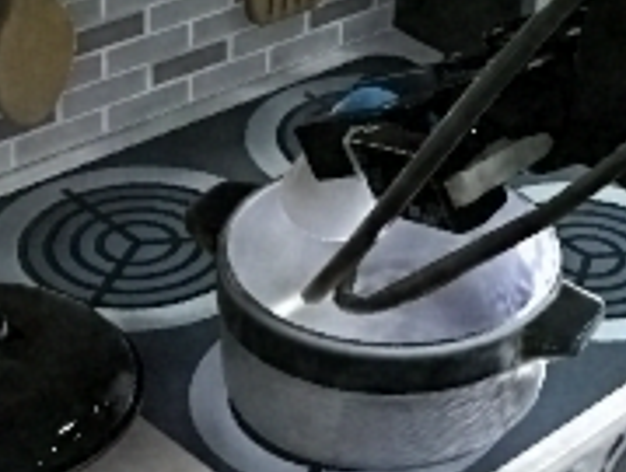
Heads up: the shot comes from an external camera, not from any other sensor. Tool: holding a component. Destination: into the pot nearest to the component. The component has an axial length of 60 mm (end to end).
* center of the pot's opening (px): x=394, y=244
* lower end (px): x=321, y=206
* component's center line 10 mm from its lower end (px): x=332, y=189
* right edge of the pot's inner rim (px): x=553, y=249
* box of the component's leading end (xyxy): [277, 169, 364, 243]
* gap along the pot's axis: 8.4 mm
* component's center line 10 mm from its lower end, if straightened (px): x=322, y=182
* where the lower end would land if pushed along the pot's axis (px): x=320, y=225
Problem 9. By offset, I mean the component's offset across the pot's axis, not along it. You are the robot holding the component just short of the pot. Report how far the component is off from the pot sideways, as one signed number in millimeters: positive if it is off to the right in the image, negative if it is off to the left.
-26.5 mm
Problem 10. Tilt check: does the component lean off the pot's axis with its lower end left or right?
left
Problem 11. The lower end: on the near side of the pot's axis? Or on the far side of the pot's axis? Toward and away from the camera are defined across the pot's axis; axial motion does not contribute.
far side
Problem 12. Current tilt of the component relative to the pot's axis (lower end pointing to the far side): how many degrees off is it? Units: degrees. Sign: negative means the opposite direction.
17
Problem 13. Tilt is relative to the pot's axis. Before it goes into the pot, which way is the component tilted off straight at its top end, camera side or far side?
Camera side
